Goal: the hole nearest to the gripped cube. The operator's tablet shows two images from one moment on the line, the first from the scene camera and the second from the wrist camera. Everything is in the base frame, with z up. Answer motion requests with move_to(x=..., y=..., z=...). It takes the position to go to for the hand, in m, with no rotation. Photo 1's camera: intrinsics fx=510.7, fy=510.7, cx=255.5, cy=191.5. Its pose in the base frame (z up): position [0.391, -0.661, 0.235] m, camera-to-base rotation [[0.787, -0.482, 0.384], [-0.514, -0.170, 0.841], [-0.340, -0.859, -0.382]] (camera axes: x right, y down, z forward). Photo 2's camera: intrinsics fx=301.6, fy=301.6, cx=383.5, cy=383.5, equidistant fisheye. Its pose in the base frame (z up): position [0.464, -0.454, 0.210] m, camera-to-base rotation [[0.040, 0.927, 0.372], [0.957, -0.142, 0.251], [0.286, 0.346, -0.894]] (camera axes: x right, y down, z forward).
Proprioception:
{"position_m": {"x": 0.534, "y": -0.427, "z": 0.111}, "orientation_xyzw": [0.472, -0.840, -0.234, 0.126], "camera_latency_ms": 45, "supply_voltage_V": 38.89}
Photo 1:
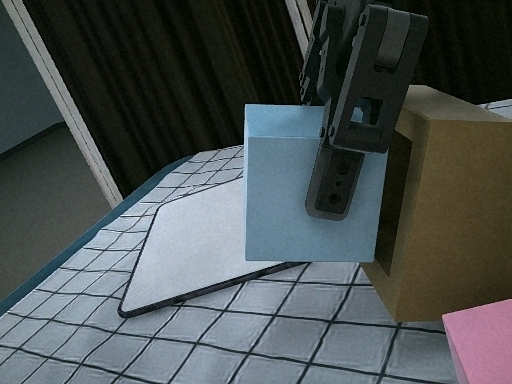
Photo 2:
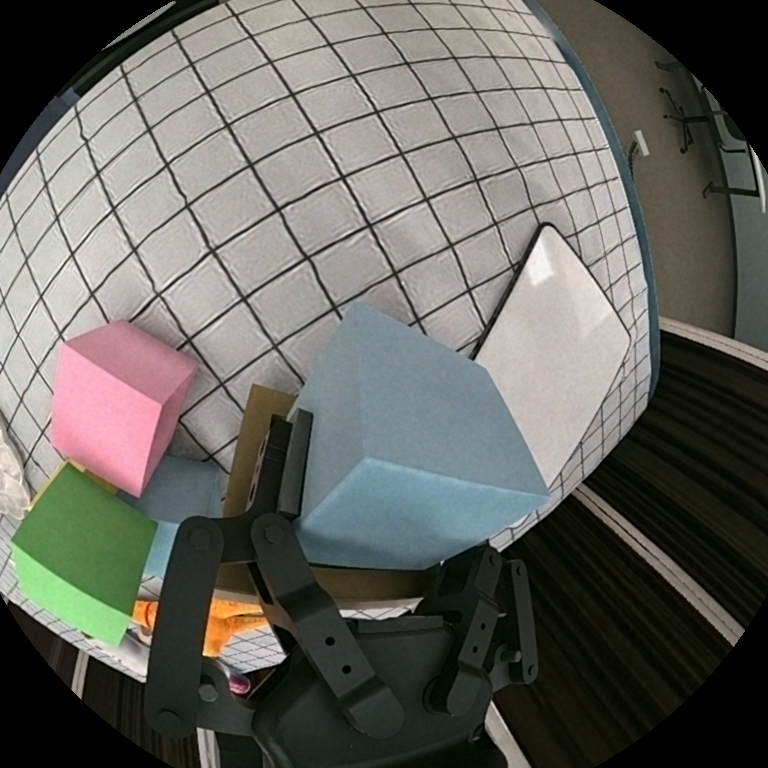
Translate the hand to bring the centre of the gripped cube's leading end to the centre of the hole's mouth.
move_to(x=0.536, y=-0.431, z=0.105)
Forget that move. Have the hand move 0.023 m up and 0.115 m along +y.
move_to(x=0.534, y=-0.312, z=0.134)
